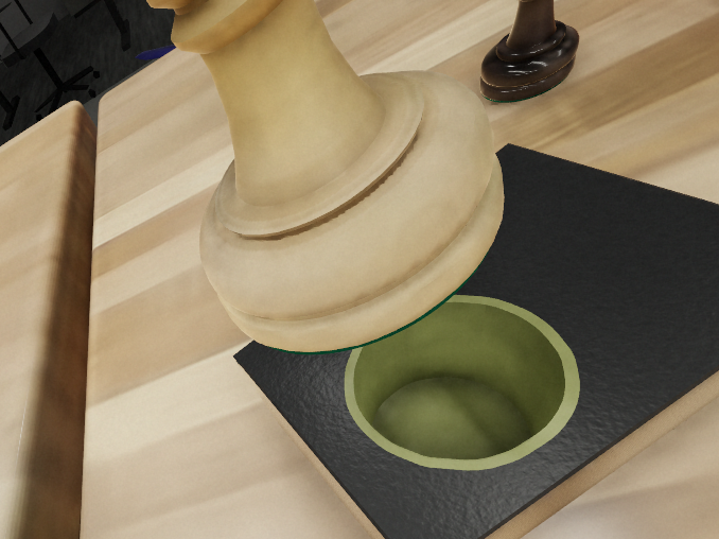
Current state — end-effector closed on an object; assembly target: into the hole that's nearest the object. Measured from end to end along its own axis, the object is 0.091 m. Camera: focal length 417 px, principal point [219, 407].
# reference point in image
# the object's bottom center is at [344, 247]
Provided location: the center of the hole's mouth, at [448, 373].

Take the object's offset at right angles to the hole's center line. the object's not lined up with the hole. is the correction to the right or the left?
to the right

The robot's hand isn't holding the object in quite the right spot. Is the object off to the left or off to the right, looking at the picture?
It's off to the left.

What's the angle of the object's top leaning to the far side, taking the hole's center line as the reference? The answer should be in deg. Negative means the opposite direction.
0.9

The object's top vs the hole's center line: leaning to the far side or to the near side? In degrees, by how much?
far side, 0.9 degrees

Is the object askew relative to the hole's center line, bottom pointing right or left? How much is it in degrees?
right, 7.6 degrees

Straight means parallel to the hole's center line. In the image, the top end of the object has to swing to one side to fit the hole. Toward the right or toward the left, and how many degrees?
Toward the right, 7.6°

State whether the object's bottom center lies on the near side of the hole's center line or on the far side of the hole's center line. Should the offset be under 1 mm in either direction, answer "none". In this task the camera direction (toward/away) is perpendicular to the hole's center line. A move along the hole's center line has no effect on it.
near side

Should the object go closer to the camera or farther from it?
Farther
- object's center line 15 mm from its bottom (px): [293, 123]
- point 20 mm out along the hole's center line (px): [451, 297]
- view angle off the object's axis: 51.3 degrees

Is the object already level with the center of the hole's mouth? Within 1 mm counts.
no
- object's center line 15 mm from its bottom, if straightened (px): [314, 115]
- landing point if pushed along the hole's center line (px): [377, 399]
